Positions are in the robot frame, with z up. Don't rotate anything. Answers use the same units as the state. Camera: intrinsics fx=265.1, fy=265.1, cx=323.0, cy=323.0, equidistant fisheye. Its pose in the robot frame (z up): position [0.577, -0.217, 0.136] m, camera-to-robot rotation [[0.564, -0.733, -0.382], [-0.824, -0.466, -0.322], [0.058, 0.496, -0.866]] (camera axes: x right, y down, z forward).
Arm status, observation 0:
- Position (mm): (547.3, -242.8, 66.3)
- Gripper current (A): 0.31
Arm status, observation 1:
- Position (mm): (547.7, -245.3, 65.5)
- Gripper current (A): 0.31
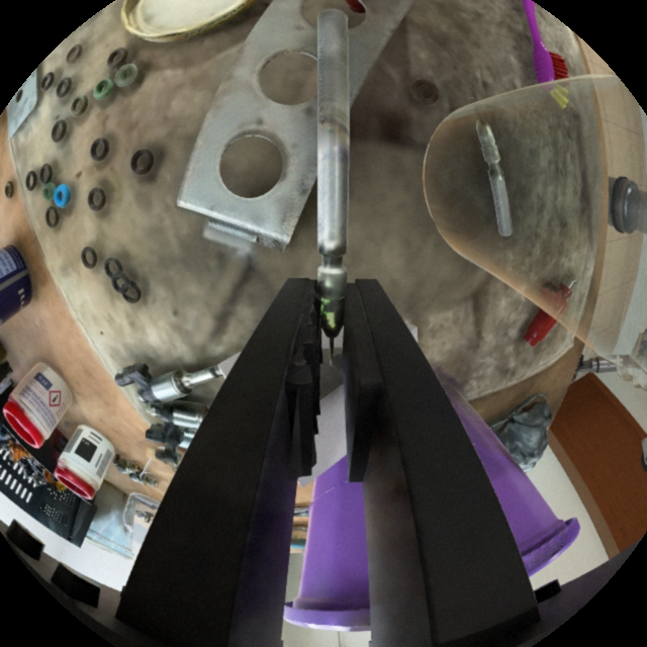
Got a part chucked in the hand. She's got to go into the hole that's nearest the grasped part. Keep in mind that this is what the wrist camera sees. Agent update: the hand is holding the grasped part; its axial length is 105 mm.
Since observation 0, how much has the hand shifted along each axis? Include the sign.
(0.4, -2.5, -0.8)
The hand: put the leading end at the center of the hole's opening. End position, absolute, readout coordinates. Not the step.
(548.0, -249.7, 60.5)
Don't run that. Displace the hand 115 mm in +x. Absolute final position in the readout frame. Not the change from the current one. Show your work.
Now at (547.7, -245.3, 65.5)
Move by (115.0, 0.0, 0.0)
x: 547.7 + 115.0 = 662.7
y: -245.3 + 0.0 = -245.3
z: 65.5 + 0.0 = 65.5
So: (662.7, -245.3, 65.5)
